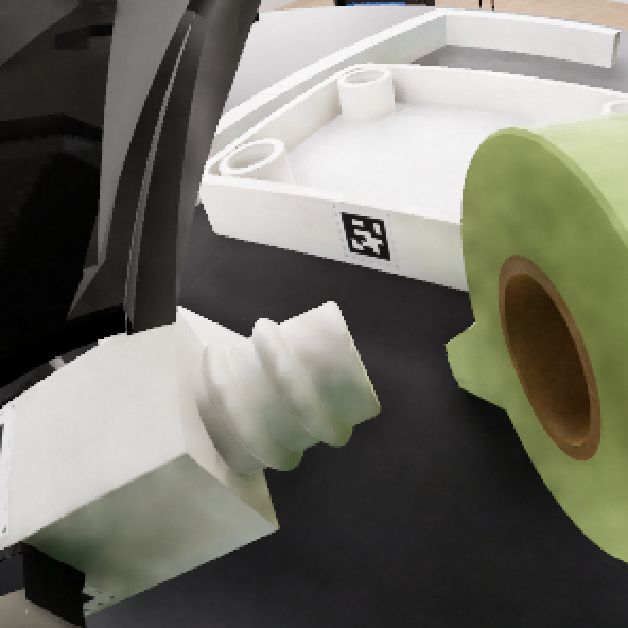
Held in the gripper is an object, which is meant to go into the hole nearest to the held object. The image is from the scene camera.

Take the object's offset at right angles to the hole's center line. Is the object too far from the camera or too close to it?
Too far from the camera, by 8.8 mm.
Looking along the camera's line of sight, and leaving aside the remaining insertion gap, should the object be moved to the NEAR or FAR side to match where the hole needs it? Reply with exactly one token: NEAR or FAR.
NEAR
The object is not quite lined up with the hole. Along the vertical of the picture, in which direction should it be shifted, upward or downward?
Downward
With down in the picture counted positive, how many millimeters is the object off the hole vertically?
-10.7 mm
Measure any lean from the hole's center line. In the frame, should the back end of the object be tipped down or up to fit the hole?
up
